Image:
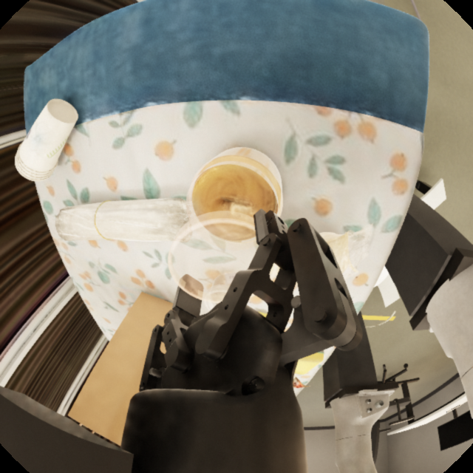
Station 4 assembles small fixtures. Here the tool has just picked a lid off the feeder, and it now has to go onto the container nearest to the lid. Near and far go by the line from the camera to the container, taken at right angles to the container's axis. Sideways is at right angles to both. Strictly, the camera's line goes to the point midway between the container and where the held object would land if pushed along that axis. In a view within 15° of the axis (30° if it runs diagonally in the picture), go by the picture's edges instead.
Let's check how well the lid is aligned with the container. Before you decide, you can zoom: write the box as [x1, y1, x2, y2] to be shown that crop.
[100, 90, 350, 340]
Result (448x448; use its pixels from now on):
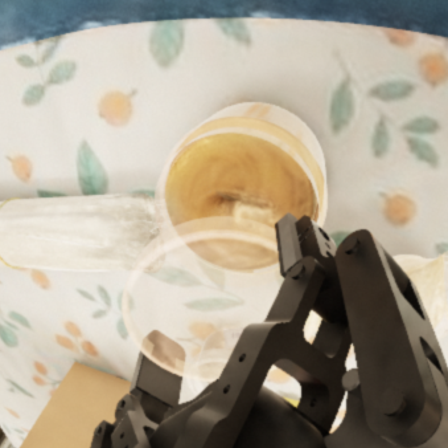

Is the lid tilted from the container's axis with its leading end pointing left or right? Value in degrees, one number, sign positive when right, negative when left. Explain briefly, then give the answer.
Leading end at (221, 303)
10 mm back along its center line: (221, 318)
If it were straight, that would be at (216, 317)
The difference has a component of 5.3 px right
At about 2.46 px/mm, that's 5.3 / 2.46 = 2.2 mm
Its rear end leans asin(2.2 / 10) = 13° that way, so its leading end points left
Answer: -13

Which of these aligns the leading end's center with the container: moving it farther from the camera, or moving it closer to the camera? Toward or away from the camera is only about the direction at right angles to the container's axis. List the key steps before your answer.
Leading end at (221, 303), container at (237, 205)
Gap along the axis ≈ 34.9 mm
Pushed straight on, it lands at (236, 261)
Its miss has a component of 51.7 px farther from the camera
Scale that way ≈ 1.81 px/mm
Offset = 51.7 / 1.81 = 28.6 mm
Answer: Closer
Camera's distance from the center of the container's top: 18.0 cm
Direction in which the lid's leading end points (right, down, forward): [-0.05, -0.54, 0.84]
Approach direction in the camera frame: [0.17, -0.52, 0.84]
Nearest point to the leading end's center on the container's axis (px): (220, 240)
